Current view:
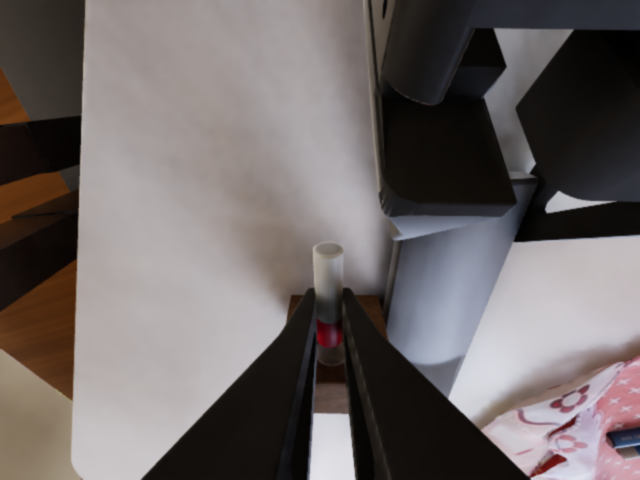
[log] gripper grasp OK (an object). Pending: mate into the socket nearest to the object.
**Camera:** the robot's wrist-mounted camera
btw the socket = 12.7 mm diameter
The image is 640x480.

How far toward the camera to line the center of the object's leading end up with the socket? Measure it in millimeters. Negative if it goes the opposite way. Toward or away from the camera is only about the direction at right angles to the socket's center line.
+2

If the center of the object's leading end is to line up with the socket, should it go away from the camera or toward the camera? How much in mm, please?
toward, 2 mm

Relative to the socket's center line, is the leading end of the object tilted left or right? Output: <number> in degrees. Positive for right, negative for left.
0

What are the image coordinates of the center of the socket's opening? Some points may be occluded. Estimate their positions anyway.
(331, 351)

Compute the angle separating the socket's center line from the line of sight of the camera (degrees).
39 degrees

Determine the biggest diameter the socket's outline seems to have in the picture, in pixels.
31 px

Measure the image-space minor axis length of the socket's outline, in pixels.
25 px

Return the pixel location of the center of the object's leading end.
(329, 340)

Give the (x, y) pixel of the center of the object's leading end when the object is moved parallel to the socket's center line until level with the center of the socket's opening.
(329, 348)

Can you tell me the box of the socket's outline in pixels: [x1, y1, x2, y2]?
[316, 339, 346, 364]

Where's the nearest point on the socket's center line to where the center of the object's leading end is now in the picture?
(331, 343)

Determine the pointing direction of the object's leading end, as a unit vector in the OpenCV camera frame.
[0.03, 0.87, 0.49]

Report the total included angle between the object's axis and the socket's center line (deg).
1 degree
